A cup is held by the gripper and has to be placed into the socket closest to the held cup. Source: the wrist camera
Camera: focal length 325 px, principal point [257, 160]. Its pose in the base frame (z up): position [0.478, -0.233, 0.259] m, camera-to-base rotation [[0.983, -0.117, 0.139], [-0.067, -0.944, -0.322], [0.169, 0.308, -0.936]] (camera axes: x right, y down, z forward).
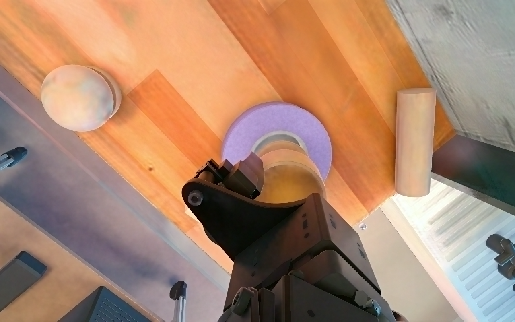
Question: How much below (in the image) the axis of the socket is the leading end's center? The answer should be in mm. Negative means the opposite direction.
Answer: -2.2
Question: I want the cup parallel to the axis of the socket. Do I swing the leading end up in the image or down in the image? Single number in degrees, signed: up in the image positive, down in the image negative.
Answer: 1.3
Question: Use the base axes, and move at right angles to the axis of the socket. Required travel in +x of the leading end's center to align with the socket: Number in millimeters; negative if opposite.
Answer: 3.8
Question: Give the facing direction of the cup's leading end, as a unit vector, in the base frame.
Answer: [0.20, -0.04, -0.98]
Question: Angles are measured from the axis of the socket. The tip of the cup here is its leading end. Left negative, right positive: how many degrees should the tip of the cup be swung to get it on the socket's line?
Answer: -11.6°
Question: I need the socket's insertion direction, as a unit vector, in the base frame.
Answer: [0.00, 0.00, -1.00]
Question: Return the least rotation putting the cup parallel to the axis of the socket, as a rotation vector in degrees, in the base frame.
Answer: [2, 11, 0]
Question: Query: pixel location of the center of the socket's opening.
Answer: [278, 160]
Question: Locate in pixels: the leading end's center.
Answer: [281, 169]
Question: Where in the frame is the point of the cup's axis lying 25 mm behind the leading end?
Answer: [283, 181]
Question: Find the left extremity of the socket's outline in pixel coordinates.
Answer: [251, 162]
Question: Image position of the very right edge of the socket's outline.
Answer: [305, 159]
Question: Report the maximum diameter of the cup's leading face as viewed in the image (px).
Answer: 59
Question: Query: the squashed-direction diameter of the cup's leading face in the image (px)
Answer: 56
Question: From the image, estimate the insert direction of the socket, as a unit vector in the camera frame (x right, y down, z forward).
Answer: [-0.17, -0.31, 0.94]
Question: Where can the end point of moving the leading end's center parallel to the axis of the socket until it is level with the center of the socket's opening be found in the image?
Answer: [274, 158]
